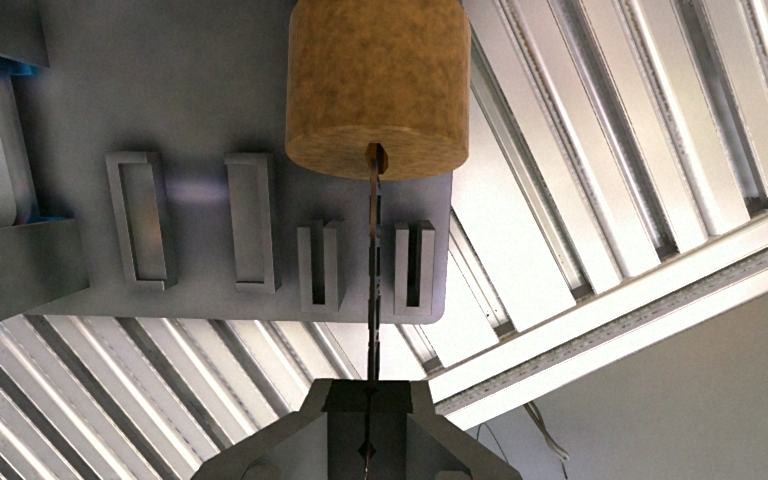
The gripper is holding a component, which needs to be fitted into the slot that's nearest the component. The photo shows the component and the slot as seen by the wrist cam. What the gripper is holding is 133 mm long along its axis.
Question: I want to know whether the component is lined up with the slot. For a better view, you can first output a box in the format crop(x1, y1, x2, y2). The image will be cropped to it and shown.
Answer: crop(240, 80, 640, 480)
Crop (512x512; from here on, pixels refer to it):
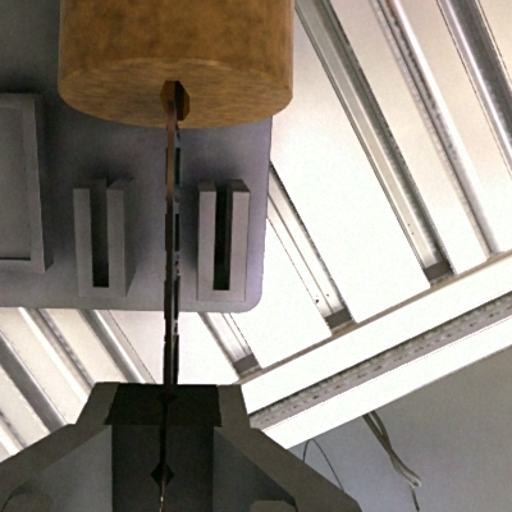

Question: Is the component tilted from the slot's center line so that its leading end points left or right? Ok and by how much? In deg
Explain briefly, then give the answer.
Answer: Leading end at (174, 119)
50 mm back along its center line: (172, 329)
If it were straight, that would be at (169, 328)
The difference has a component of 2.5 px right
At about 4.23 px/mm, that's 2.5 / 4.23 = 0.6 mm
Its rear end leans asin(0.6 / 50) = 1° that way, so its leading end points left
=> left, 1 deg

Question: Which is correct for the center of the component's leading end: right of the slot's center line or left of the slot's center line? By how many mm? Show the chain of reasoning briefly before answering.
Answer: Leading end at (174, 119), slot at (175, 104)
Gap along the axis ≈ 3.0 mm
Pushed straight in, it lands at (175, 107)
Its miss has a component of 0.6 px left
Scale that way ≈ 4.19 px/mm
Offset = 0.6 / 4.19 = 0.1 mm
=> left, 0.1 mm

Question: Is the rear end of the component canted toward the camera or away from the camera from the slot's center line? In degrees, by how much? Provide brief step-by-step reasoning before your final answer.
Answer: Leading end at (174, 119)
50 mm back along its center line: (172, 329)
If it were straight, that would be at (169, 328)
The difference has a component of 1.4 px toward the camera
At about 1.15 px/mm, that's 1.4 / 1.15 = 1.2 mm
Its rear end leans asin(1.2 / 50) = 1° that way, so its leading end points away from the camera
=> toward, 1 deg

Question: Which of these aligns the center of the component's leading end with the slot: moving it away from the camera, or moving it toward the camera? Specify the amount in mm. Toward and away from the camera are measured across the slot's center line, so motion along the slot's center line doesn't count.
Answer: toward, 2.7 mm

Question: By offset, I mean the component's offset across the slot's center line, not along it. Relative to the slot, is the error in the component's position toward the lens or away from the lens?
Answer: Away from the lens

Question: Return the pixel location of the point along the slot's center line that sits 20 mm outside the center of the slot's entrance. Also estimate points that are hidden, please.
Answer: (173, 189)

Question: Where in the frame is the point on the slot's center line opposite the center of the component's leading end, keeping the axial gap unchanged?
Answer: (175, 116)
